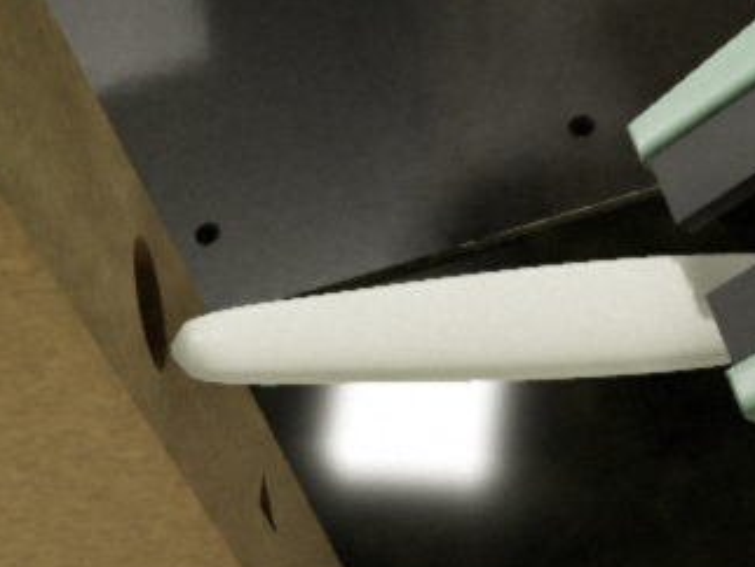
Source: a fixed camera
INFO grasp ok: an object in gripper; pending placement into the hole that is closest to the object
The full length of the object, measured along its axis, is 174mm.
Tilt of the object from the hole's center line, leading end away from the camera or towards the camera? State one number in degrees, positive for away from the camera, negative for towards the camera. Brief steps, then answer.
If it were straight, the object would be seen about 77° from end-on
It's seen about 94° from end-on
Its tail end leans 94 - 77 = 17° away from the camera, so its leading end points towards the camera
Final answer: -17

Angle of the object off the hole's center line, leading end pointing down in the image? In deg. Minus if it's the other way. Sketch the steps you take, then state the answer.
Leading end at (171, 351)
50 mm back along its center line: (676, 312)
If it were straight, that would be at (706, 226)
The difference has a component of 82.8 px down in the image
At about 10.64 px/mm, that's 82.8 / 10.64 = 7.8 mm
Its tail end leans asin(7.8 / 50) = 9° that way, so its leading end points up in the image
Final answer: -9

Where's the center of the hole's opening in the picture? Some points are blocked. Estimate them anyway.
(150, 302)

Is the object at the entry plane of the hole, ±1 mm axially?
yes

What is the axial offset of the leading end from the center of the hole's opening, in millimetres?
1.0 mm

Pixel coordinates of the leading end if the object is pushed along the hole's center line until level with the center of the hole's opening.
(161, 353)
